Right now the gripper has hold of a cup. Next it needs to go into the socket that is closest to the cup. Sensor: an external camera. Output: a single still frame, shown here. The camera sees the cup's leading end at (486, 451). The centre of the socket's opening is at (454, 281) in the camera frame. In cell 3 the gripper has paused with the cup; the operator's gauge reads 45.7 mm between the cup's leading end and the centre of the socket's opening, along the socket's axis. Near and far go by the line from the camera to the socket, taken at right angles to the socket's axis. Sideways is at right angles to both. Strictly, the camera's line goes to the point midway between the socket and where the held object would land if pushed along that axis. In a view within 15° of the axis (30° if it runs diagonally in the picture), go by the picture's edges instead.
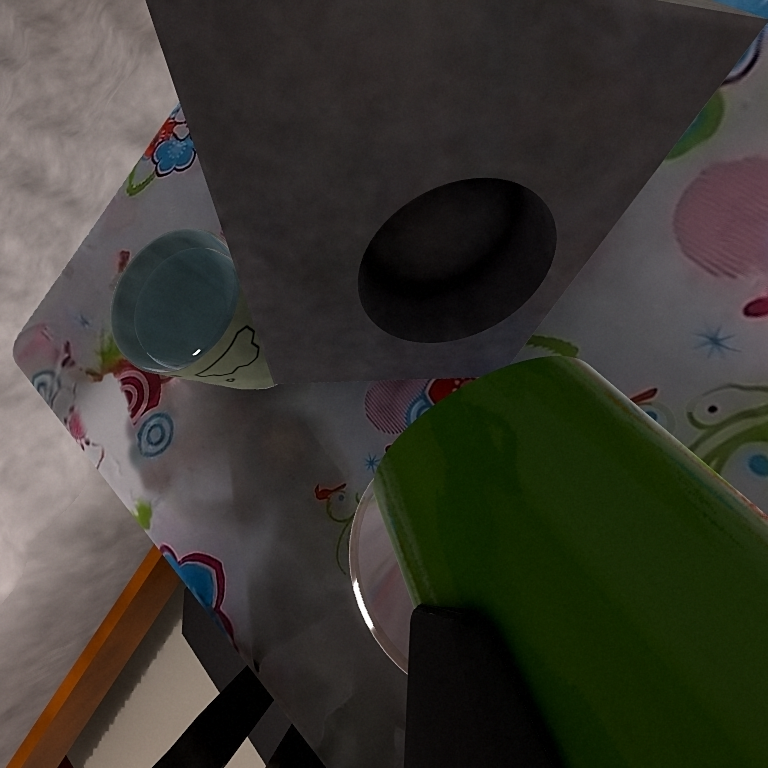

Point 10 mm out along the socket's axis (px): (462, 307)
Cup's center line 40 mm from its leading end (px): (649, 693)
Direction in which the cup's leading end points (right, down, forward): [-0.33, -0.67, 0.66]
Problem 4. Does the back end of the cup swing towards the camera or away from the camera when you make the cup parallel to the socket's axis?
Away
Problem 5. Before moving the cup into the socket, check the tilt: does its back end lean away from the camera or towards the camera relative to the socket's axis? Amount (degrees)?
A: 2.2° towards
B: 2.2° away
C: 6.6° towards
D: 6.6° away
C
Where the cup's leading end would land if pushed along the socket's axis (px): (443, 301)
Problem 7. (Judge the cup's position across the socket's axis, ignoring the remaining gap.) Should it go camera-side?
Yes.
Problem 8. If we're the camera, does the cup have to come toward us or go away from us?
toward us
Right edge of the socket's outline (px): (556, 242)
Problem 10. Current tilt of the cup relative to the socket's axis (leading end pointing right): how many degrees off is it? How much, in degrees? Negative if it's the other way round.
-17.0
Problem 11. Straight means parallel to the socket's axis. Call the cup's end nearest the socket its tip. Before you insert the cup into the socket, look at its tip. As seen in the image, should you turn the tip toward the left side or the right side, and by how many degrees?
The right side, 17.0 degrees
